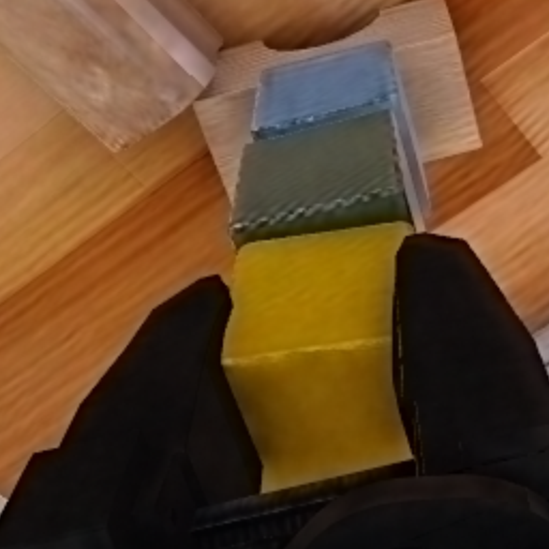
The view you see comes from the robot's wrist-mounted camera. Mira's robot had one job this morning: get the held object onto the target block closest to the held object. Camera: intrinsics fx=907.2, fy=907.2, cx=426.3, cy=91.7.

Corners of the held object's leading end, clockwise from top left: (238, 241), (411, 217), (431, 356), (272, 379)
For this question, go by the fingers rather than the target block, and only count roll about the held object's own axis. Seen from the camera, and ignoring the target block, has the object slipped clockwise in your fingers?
Yes
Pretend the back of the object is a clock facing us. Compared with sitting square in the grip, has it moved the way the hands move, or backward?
It has moved the way the hands move, 6°.
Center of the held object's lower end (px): (339, 301)
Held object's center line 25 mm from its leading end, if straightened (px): (340, 411)
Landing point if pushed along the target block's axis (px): (339, 296)
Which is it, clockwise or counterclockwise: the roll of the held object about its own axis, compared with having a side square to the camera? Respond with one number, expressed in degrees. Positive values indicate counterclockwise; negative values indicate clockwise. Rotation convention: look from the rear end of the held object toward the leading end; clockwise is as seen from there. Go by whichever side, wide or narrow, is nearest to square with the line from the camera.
10
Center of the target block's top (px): (338, 279)
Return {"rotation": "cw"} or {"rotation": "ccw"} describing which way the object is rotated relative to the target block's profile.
{"rotation": "cw"}
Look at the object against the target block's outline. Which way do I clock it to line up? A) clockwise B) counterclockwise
B
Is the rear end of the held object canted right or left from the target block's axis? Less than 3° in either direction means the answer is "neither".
neither
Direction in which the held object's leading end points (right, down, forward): [-0.07, -0.42, 0.91]
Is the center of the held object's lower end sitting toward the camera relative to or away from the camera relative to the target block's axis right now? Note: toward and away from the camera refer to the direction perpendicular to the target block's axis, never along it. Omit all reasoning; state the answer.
Away
